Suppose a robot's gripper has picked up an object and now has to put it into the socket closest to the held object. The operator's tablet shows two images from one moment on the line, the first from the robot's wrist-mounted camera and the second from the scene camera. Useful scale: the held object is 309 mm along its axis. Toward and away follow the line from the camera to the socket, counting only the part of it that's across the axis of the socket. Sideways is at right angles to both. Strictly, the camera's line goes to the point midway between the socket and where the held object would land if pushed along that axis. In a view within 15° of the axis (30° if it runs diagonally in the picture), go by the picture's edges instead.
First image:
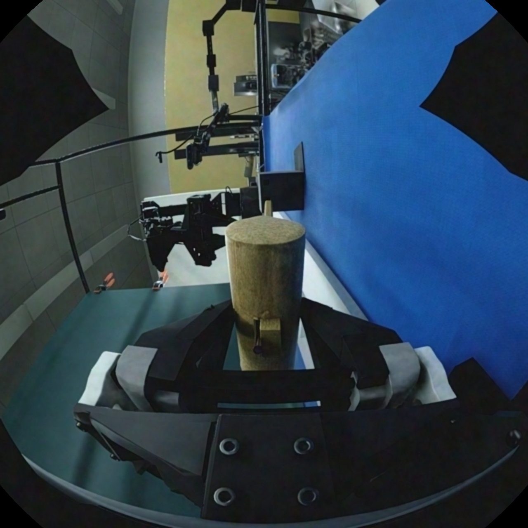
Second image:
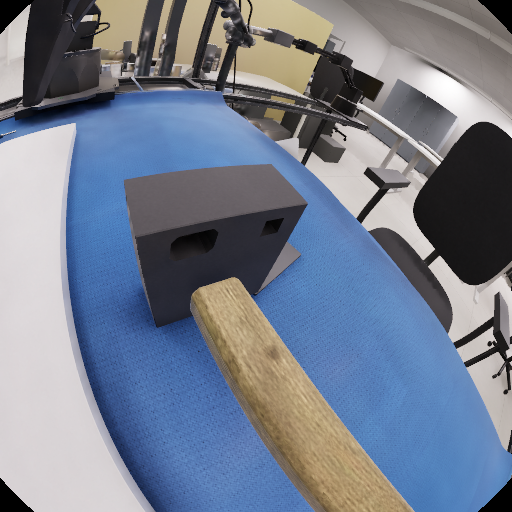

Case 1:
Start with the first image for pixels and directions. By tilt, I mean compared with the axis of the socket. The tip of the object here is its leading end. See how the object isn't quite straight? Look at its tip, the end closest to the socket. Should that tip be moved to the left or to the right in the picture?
Left

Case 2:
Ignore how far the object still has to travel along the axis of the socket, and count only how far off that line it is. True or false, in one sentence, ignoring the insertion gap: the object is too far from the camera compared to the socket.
True, it is too far from the camera.
